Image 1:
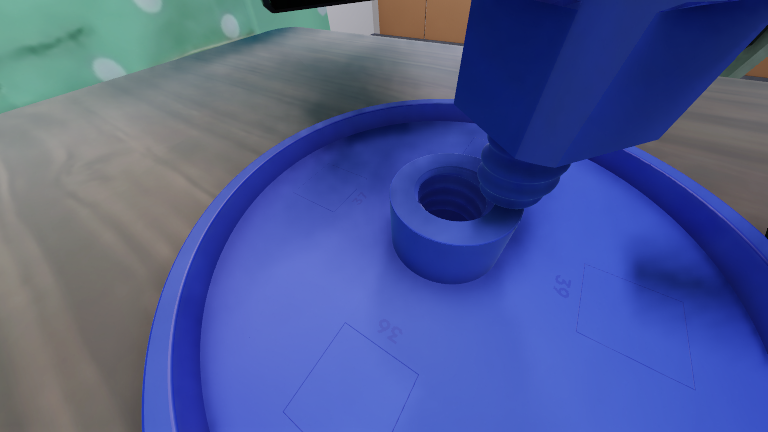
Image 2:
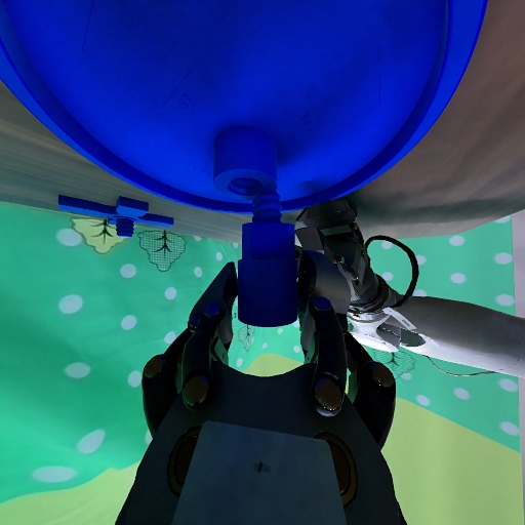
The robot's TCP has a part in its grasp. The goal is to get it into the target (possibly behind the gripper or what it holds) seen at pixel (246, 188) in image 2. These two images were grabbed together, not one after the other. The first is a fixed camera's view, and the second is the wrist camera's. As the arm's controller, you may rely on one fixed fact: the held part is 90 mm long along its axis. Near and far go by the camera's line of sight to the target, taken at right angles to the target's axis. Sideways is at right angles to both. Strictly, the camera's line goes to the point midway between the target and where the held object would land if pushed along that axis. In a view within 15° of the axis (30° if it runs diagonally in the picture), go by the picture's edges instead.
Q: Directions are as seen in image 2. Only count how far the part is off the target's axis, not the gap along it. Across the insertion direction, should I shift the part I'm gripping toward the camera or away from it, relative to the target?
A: I should shift it toward the camera.
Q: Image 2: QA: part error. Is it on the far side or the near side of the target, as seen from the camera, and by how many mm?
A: Far side, 7.1 mm
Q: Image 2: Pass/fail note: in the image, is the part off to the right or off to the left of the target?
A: Off to the right
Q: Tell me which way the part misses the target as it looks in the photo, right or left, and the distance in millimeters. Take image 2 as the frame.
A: Right, 14.8 millimeters
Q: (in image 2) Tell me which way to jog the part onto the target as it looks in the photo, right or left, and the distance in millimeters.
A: Left, 14.8 millimeters
